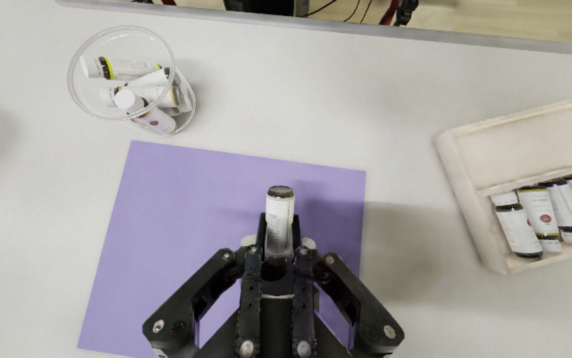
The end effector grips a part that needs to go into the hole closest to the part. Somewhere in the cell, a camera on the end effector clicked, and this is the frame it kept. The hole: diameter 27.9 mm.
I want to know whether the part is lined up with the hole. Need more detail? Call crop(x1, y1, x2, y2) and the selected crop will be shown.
crop(200, 160, 330, 290)
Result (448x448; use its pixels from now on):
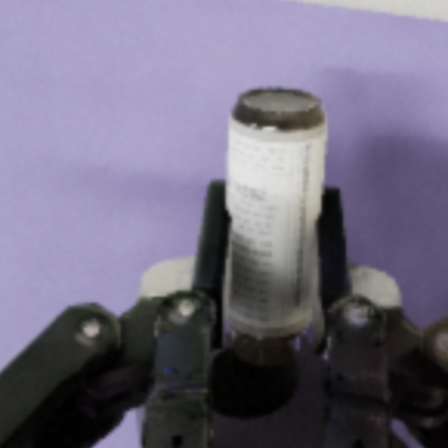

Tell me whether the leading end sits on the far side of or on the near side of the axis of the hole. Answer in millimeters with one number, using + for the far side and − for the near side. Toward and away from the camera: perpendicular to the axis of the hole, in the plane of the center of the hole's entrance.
-0.6

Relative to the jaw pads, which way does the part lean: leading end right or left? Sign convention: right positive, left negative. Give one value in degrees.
0

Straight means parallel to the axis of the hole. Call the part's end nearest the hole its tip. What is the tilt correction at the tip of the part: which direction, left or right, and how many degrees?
Right, 6°

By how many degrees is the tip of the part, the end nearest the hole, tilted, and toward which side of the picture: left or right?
6° to the left

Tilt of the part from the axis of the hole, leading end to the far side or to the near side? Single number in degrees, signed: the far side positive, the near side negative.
-3

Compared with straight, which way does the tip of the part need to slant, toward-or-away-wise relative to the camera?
Away from the camera

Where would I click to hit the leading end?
(265, 343)

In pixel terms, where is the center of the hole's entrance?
(249, 377)

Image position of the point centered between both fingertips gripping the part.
(272, 208)

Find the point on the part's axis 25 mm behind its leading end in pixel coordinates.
(270, 261)

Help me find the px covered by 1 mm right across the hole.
3.6

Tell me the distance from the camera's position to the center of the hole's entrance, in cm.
20.5 cm

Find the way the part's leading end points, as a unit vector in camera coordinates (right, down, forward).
[-0.06, 0.97, 0.25]

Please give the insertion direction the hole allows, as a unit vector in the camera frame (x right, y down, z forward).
[0.04, 0.95, 0.31]

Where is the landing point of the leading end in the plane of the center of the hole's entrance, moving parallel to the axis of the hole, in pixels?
(268, 377)
